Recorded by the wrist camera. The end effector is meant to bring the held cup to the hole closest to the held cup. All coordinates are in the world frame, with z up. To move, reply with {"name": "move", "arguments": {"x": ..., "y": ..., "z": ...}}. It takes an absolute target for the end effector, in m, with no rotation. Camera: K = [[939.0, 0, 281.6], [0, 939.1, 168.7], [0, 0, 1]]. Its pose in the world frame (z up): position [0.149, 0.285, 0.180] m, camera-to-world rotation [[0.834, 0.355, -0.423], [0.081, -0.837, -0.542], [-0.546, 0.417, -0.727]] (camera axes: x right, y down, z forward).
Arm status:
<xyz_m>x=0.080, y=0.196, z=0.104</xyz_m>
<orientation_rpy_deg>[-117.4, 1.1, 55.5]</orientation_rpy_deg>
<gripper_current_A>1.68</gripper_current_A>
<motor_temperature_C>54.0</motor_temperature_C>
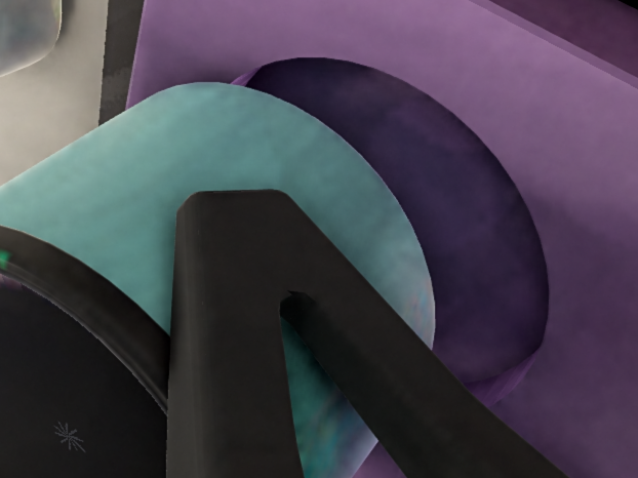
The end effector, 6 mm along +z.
{"name": "move", "arguments": {"x": 0.080, "y": 0.196, "z": 0.110}}

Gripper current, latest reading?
1.68 A
